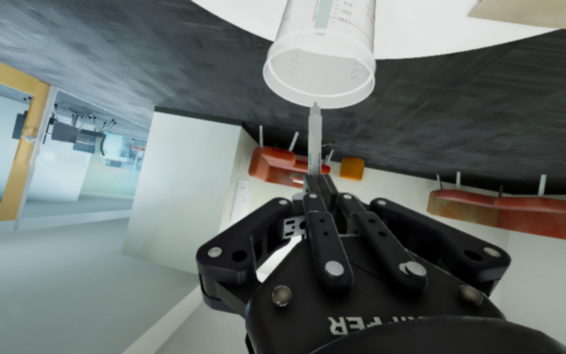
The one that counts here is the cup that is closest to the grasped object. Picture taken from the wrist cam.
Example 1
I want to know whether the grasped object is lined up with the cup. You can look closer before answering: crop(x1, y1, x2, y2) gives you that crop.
crop(210, 0, 410, 200)
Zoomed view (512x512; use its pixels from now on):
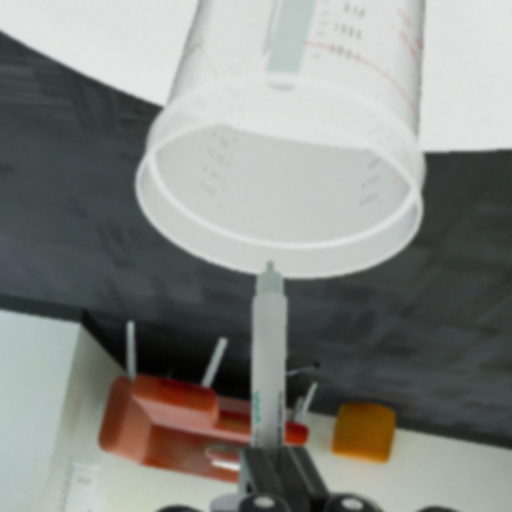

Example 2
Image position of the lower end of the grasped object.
[270, 261]

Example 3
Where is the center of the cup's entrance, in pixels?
[271, 218]

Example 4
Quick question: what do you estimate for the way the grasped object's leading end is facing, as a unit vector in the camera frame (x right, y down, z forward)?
[0.04, -0.98, 0.20]

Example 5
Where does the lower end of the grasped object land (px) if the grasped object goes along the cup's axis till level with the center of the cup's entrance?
[274, 237]

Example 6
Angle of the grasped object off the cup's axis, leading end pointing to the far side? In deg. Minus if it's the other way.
7

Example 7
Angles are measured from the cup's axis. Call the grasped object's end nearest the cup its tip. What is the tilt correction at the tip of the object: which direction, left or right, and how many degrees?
Right, 9°

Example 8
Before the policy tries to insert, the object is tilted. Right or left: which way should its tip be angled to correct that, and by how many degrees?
Right, 9 degrees

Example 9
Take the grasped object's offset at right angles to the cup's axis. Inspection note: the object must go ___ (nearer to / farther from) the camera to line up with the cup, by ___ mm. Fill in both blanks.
Nearer to, 13 mm
